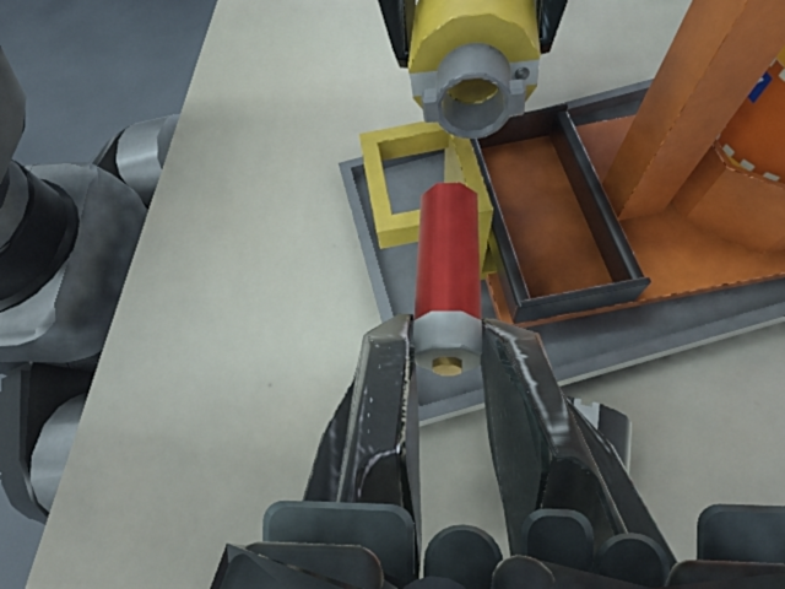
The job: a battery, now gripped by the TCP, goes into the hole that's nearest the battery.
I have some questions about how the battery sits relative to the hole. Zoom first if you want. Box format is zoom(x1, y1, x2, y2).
zoom(280, 10, 660, 390)
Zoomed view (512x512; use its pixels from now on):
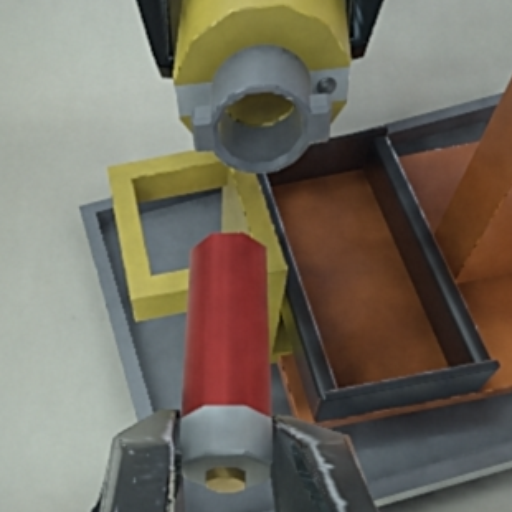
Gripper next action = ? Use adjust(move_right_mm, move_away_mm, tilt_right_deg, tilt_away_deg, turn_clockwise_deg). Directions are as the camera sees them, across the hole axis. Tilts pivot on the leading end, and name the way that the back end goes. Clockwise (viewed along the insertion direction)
adjust(5.4, -10.3, -1, 1, 0)
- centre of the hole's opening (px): (260, 132)
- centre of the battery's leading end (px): (228, 256)
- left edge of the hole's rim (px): (215, 134)
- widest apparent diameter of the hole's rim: 90 px
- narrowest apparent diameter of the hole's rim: 73 px
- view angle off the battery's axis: 48 deg
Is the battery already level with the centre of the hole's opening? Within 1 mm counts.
no
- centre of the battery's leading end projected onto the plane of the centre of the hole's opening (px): (231, 176)
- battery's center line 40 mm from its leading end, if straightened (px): (221, 451)
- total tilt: 1 deg
